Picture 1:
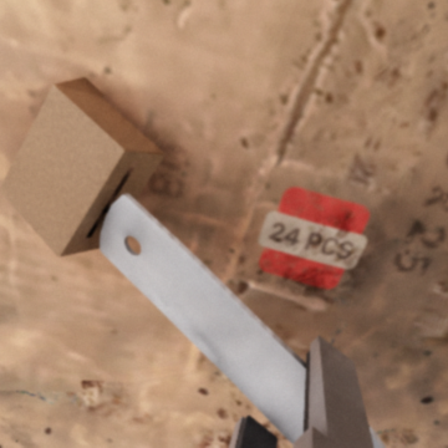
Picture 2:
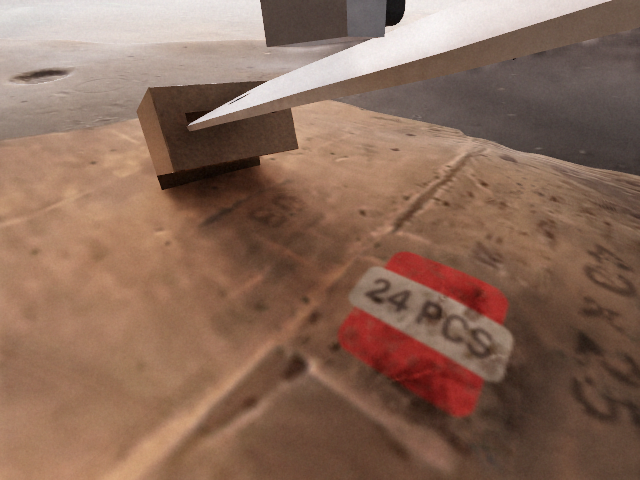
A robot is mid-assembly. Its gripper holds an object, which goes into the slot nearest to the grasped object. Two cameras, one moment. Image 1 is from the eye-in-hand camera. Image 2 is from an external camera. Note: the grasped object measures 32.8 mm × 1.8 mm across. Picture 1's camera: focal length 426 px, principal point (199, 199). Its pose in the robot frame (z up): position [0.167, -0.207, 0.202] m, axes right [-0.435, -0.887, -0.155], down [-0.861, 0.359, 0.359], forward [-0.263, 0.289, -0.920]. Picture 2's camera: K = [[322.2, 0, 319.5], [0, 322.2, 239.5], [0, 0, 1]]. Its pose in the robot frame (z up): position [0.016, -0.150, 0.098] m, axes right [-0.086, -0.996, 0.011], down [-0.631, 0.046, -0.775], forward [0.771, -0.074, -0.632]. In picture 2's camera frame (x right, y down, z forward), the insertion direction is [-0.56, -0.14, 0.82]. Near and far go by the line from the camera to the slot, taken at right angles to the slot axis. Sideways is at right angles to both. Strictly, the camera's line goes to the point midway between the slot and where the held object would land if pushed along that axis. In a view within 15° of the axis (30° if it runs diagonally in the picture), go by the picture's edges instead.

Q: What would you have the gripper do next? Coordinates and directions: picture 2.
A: Tilt the object's tail end 4° up in the image and 4° away from the camera, pivoting on its leading end. Turn it 20° clockwise, as seen from its tail end. Shift the object 2.9 mm down in the image and 2.6 mm away from the camera. Then push it straight in.
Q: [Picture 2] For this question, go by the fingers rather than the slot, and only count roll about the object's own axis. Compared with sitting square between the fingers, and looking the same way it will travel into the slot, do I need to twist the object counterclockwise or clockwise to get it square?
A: clockwise
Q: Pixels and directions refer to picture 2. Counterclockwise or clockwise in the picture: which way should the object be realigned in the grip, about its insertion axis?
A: clockwise
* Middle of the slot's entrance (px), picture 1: (109, 203)
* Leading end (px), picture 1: (107, 216)
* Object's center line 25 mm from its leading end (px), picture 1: (153, 262)
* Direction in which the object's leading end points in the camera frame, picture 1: [-0.72, -0.65, 0.24]
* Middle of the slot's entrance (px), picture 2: (234, 112)
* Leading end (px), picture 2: (226, 106)
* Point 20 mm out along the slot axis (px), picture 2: (256, 100)
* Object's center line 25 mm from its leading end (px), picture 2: (254, 96)
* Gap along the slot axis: 3.2 mm
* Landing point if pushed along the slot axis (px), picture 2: (223, 108)
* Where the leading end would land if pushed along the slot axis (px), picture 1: (101, 211)
